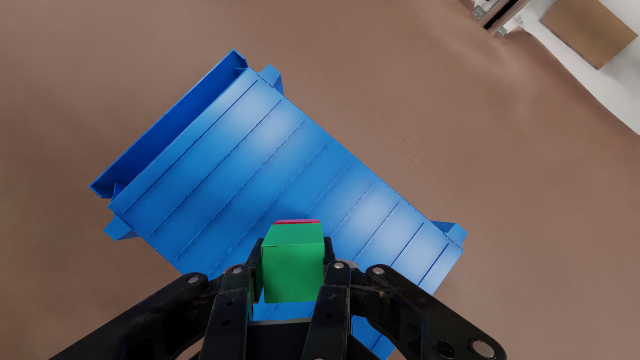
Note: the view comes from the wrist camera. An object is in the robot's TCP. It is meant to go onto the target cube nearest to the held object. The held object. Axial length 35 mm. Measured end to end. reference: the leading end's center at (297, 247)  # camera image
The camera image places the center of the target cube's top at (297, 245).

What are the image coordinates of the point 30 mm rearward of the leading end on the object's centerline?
(294, 269)

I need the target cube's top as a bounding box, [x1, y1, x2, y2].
[273, 221, 321, 271]

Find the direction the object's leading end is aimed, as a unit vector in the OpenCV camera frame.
[-0.04, -0.14, 0.99]

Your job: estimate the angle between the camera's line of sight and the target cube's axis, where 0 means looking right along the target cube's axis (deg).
9.3°

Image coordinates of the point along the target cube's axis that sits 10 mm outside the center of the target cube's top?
(297, 248)

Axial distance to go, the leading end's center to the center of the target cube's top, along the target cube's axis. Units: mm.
Hard to tell from nearly end-on: about 0 to 11 mm. A side view would settle it.

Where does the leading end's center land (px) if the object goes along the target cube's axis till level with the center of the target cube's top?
(297, 245)

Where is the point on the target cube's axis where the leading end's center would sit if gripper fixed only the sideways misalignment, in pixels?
(297, 247)

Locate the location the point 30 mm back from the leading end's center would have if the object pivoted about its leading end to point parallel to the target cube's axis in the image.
(296, 256)

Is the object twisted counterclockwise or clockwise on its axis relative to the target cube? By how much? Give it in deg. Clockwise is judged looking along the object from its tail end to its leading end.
Counterclockwise, 0.7°

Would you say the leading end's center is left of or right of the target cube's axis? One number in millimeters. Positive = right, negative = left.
0.1

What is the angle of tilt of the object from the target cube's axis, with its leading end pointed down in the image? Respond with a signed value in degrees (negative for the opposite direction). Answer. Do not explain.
-14.9

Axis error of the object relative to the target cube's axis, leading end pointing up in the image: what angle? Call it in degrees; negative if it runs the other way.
14.9

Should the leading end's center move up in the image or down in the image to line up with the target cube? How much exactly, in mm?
Down, 0.1 mm

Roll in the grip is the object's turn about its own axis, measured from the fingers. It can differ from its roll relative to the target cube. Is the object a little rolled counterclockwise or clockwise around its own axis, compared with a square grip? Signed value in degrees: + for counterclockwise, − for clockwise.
-1.2

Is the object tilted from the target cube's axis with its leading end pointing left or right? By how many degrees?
Right, 1.5°
